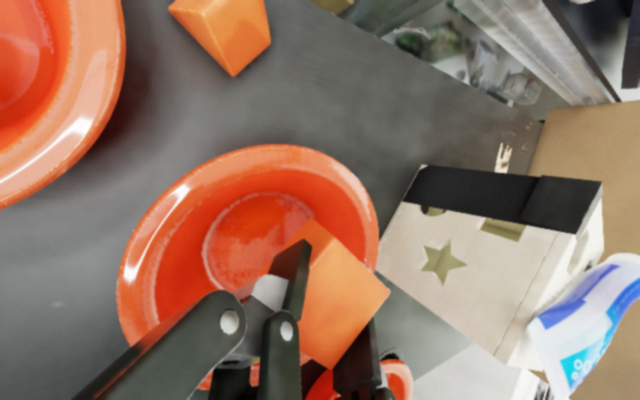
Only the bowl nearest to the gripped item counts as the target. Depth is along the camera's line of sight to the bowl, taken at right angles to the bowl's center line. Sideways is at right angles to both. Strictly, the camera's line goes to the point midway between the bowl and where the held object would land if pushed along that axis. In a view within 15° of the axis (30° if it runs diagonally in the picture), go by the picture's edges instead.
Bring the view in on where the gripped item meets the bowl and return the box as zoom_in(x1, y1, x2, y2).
zoom_in(60, 10, 450, 400)
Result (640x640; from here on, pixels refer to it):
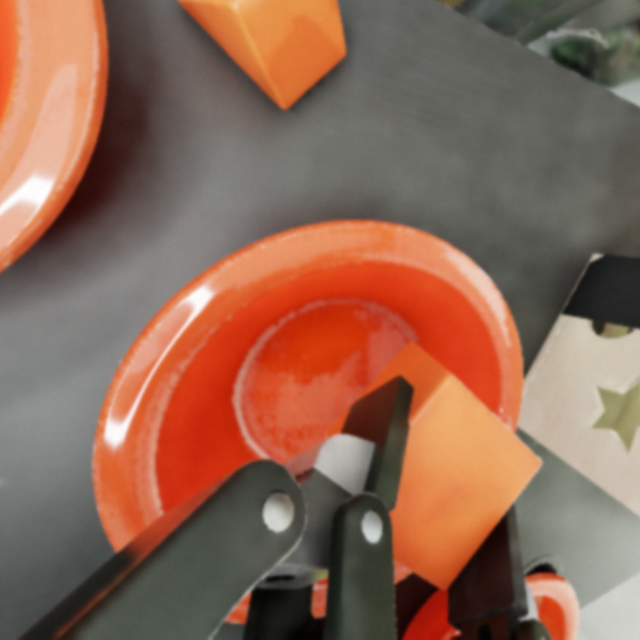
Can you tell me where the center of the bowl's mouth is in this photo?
(373, 434)
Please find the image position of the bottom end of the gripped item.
(409, 419)
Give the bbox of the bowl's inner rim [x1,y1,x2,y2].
[153, 261, 508, 591]
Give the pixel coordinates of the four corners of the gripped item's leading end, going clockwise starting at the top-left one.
(410, 338), (482, 407), (407, 496), (323, 434)
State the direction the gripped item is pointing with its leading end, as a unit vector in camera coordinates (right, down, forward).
[-0.36, -0.12, 0.93]
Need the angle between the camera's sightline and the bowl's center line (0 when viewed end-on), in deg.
38
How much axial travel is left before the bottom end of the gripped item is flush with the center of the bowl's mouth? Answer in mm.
13.2 mm
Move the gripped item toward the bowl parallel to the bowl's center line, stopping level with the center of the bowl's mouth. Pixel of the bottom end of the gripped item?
(396, 405)
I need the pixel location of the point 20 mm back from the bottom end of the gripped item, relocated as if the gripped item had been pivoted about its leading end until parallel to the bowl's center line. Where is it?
(434, 447)
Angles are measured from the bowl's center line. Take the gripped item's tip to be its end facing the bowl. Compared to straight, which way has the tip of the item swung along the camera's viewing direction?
Away from the camera
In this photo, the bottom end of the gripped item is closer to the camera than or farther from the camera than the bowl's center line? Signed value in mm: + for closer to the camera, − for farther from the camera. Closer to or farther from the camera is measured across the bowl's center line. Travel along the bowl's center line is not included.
4.3
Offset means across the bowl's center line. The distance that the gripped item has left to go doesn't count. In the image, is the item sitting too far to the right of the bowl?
Yes
